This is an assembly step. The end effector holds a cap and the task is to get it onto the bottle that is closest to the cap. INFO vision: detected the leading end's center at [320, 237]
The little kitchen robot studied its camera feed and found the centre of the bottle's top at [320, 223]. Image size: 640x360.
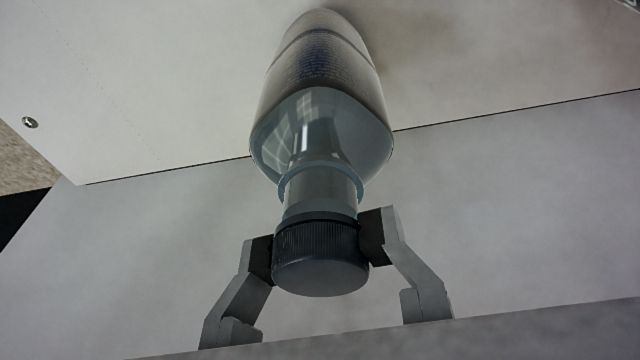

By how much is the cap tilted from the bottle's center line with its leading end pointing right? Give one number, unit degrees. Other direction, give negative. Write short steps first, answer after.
Leading end at [320, 237]
10 mm back along its center line: [320, 259]
If it were straight, that would be at [320, 258]
The difference has a component of 0.0 px right
At about 2.49 px/mm, that's 0.0 / 2.49 = 0.0 mm
Its back end leans asin(0.0 / 10) = 0° that way
Answer: 0

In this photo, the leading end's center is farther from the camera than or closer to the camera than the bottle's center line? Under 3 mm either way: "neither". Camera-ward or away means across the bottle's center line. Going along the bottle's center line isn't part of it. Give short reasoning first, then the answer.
Leading end at [320, 237], bottle at [320, 223]
Gap along the axis ≈ 3.5 mm
Pushed straight on, it lands at [320, 230]
Its miss has a component of 7.1 px farther from the camera
Scale that way ≈ 1.4 px/mm
Offset = 7.1 / 1.4 = 5.1 mm
Answer: farther

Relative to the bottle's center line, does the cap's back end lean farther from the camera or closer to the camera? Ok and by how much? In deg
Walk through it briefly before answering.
Leading end at [320, 237]
10 mm back along its center line: [320, 259]
If it were straight, that would be at [320, 258]
The difference has a component of 1.0 px farther from the camera
At about 1.3 px/mm, that's 1.0 / 1.3 = 0.8 mm
Its back end leans asin(0.8 / 10) = 5° that way, so its leading end points closer to the camera
Answer: 5° farther

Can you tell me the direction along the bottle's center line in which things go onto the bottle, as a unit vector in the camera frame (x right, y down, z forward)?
[0.00, -0.72, 0.70]

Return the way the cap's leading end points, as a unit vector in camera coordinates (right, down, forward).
[0.00, -0.77, 0.64]

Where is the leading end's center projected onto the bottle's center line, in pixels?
[320, 230]
